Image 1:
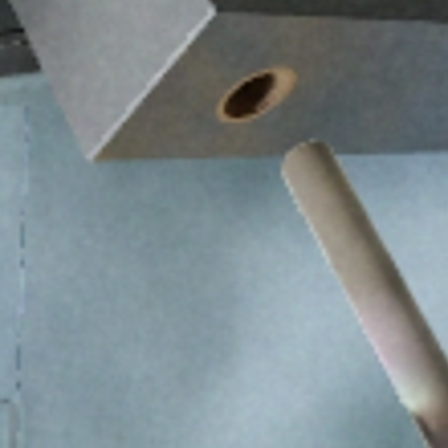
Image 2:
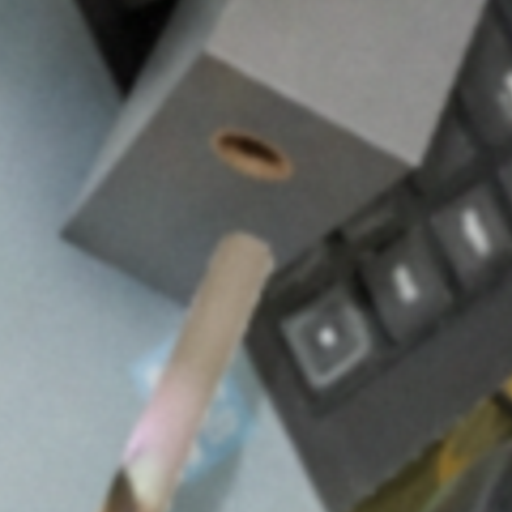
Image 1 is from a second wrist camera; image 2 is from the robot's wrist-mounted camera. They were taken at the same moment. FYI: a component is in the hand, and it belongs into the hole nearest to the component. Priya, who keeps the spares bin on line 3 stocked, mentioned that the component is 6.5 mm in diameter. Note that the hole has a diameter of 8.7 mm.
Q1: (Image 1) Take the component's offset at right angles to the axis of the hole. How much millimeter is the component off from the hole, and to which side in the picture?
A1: 1.5 mm to the right
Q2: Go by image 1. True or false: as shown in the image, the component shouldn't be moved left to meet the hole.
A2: False
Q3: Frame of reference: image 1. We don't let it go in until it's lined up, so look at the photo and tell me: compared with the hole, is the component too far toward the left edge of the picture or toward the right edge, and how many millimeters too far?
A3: Toward the right edge, 1.5 mm
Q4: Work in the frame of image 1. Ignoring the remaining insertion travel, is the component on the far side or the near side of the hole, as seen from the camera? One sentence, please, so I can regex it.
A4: It is on the near side.
